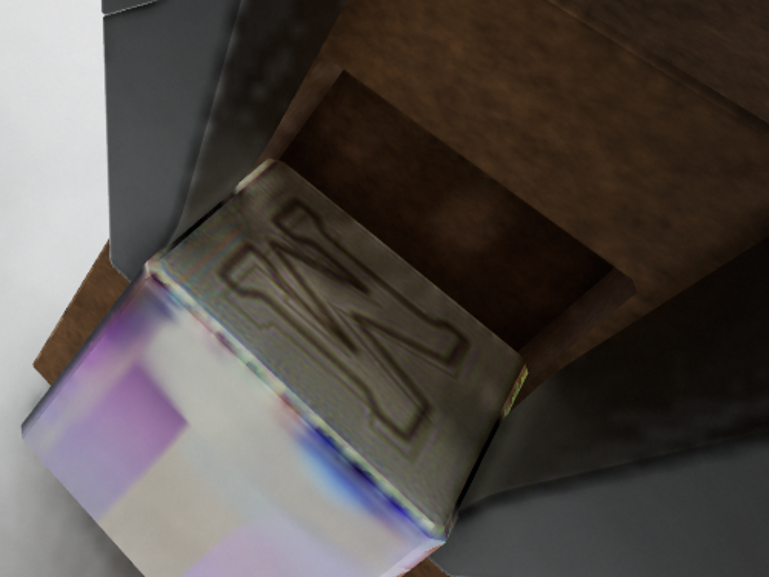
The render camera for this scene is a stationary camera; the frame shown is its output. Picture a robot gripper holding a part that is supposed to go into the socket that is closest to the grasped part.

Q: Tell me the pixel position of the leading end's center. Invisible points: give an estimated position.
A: (317, 332)
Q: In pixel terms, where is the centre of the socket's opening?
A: (386, 255)
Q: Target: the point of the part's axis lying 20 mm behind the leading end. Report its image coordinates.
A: (241, 424)
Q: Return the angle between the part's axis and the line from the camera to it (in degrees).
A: 36 deg
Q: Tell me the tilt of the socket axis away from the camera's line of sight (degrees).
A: 41 deg
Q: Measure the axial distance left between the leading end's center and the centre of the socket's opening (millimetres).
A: 5 mm
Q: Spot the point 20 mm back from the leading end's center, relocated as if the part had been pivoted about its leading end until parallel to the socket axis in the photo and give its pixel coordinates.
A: (222, 439)
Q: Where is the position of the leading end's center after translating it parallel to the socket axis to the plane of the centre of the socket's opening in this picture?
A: (340, 307)
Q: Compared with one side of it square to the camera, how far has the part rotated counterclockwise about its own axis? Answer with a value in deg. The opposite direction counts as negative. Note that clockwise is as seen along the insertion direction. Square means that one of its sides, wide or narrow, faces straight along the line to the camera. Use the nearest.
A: -3
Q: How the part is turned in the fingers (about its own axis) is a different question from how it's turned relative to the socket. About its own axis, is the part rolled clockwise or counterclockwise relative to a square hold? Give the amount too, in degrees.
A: clockwise, 1 deg
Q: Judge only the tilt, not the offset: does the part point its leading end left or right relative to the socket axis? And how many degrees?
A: left, 1 deg
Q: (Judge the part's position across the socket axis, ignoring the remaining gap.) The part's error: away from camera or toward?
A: Away from the camera.
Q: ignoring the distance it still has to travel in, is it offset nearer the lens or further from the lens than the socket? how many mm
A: further from the lens, 10 mm
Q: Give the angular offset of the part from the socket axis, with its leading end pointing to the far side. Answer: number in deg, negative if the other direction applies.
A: 10
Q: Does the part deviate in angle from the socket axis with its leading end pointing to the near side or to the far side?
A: far side
